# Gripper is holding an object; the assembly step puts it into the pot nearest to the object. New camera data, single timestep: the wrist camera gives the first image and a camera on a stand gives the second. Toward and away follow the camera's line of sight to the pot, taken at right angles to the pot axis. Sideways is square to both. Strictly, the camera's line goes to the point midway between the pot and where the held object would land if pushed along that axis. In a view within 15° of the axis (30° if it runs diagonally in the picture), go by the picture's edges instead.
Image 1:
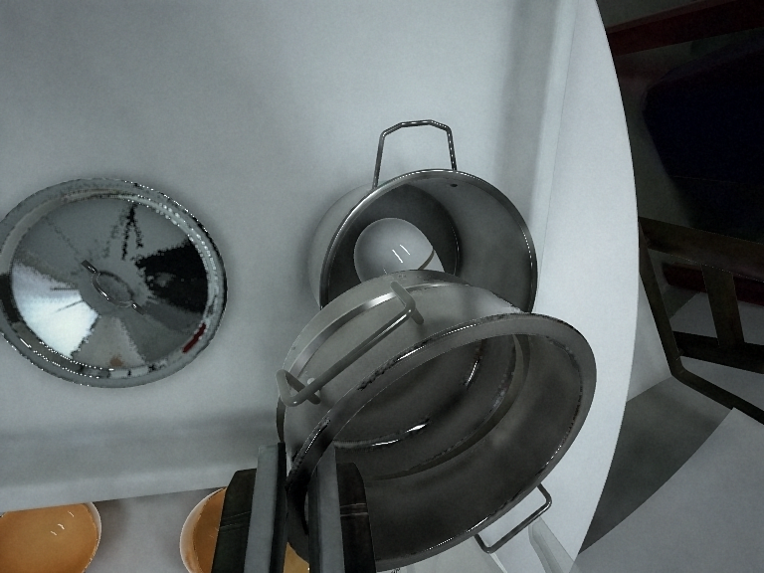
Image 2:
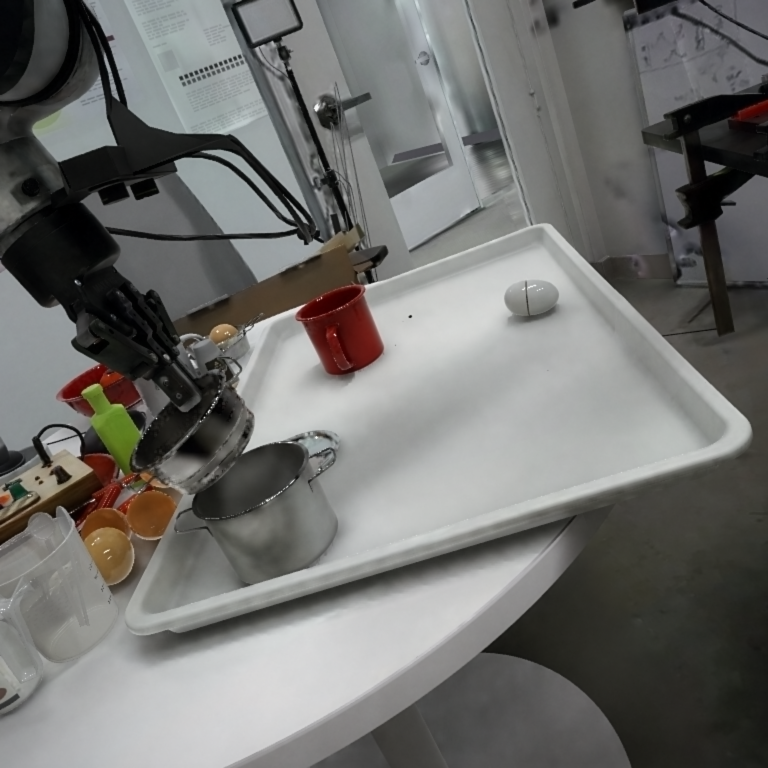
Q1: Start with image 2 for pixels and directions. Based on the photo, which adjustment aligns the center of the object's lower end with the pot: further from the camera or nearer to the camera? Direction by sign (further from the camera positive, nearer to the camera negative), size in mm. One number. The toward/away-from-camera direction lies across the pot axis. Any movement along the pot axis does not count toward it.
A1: -31.8
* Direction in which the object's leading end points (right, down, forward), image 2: [0.62, 0.64, 0.45]
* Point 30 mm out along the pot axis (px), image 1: [472, 310]

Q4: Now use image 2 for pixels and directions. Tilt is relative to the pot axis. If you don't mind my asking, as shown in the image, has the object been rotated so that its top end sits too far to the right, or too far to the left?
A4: Its top end sits 19° too far to the left.

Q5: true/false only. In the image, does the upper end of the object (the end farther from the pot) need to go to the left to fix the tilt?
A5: false

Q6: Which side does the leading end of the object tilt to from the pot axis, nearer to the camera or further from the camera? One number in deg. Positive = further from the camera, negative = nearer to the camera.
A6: 1
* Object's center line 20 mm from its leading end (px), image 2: [200, 438]
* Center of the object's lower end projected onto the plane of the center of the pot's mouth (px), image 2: [228, 470]
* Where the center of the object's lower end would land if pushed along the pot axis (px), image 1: [377, 348]

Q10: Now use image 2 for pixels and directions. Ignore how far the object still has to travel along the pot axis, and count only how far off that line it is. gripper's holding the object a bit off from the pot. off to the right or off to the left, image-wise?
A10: to the left

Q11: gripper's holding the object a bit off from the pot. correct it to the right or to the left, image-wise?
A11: to the right
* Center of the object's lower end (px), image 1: [390, 364]
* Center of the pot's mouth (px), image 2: [250, 477]
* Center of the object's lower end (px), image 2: [218, 453]
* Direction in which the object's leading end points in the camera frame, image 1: [-0.39, -0.49, 0.78]
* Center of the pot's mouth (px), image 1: [437, 290]
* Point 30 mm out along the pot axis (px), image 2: [232, 445]
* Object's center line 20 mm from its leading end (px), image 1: [414, 403]
